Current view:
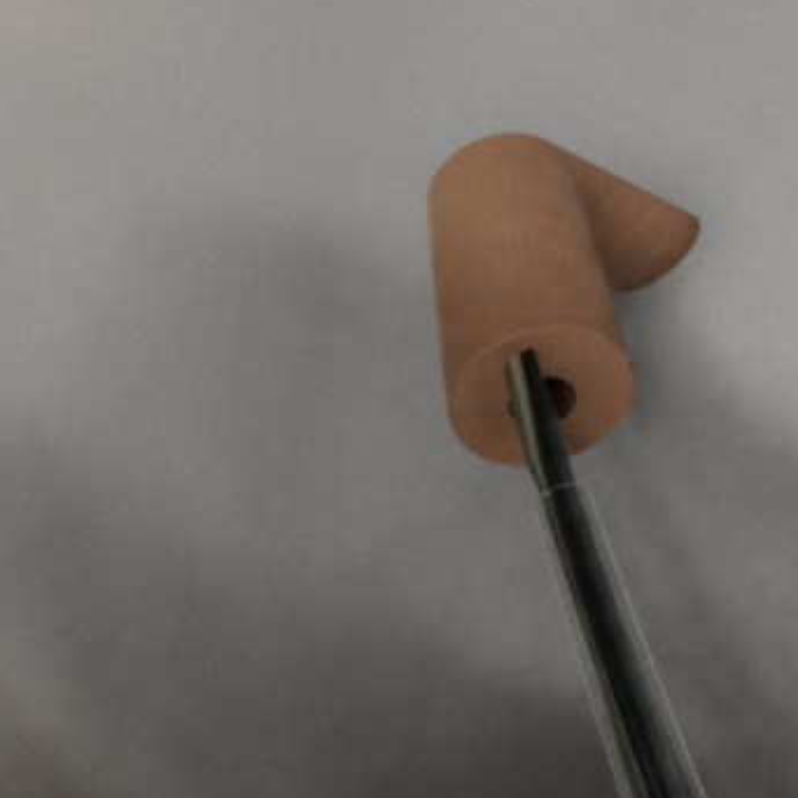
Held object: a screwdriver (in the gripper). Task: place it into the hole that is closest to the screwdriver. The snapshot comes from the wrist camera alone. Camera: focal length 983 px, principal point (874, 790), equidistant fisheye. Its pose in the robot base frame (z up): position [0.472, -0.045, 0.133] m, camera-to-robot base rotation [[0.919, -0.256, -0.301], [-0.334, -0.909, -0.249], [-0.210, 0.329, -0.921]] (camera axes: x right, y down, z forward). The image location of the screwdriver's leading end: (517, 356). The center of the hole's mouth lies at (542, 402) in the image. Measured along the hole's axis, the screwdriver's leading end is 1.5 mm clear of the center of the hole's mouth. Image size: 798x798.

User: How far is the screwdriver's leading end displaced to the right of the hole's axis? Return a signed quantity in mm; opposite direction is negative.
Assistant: -1.3

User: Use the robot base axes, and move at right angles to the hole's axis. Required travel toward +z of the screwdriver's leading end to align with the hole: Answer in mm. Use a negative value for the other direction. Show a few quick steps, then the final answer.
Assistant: Move to the right ≈ 1.3 mm, along [0.86, -0.12, -0.50]
Move away from the viewer ≈ 7.5 mm, along [-0.49, -0.51, -0.71]
z: 1.3 × -0.5 + 7.5 × -0.71 = -6.0 mm
Final answer: -6.0

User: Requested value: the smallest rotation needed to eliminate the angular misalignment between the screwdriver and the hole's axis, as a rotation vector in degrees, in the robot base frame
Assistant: [-14, -1, 4]

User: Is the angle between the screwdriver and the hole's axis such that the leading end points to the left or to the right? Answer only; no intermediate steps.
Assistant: Left

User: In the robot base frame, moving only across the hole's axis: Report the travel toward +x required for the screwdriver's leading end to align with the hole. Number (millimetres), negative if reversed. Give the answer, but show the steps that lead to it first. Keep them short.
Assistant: Move to the right ≈ 1.3 mm, along [0.86, -0.12, -0.50]
Move away from the viewer ≈ 7.5 mm, along [-0.49, -0.51, -0.71]
x: 1.3 × 0.86 + 7.5 × -0.49 = -2.6 mm
Final answer: -2.6

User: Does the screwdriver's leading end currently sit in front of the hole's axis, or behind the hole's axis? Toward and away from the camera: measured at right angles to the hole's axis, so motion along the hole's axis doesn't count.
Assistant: In front

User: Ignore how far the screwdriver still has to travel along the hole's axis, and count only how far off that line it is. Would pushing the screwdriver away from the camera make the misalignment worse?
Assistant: No

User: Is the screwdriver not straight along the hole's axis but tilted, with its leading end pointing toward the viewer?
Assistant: Yes

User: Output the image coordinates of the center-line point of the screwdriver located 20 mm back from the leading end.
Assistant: (585, 571)

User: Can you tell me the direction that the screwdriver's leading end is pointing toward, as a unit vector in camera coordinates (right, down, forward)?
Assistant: [-0.36, -0.93, 0.05]

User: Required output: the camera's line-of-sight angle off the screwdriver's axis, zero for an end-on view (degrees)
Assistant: 56

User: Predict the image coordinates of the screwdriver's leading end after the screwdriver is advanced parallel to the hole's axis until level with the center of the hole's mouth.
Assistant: (515, 344)

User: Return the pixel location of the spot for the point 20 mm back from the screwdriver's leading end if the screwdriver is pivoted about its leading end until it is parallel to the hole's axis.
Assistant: (557, 546)
